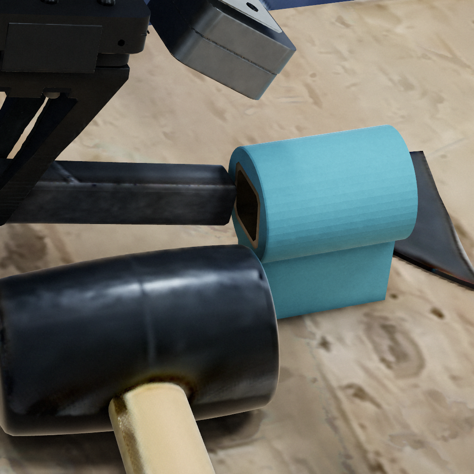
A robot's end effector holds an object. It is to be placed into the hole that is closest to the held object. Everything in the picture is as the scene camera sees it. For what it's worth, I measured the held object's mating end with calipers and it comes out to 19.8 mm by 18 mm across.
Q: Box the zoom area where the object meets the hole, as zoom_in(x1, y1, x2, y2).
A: zoom_in(30, 80, 320, 370)
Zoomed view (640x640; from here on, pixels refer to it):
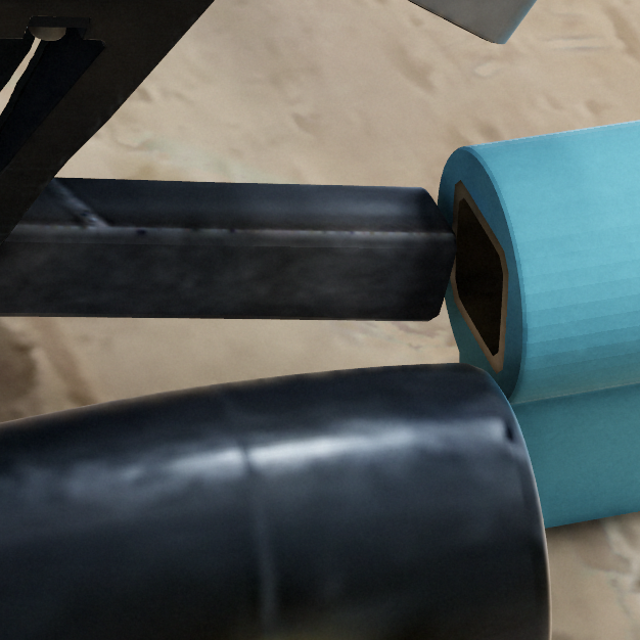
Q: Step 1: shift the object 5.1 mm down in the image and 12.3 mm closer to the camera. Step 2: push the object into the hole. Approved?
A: No. Swing the object's tail end 9 degrees down in the image and 7 degrees farther from the camera, pivoting on its leading end. Then make that move, and push it straight in.
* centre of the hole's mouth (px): (478, 277)
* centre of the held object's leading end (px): (432, 254)
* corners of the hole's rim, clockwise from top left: (459, 189), (504, 263), (497, 365), (453, 289)
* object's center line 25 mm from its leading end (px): (297, 252)
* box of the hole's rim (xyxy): [453, 189, 504, 365]
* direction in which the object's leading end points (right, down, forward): [0.91, 0.00, 0.40]
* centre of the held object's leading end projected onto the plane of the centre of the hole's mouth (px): (453, 251)
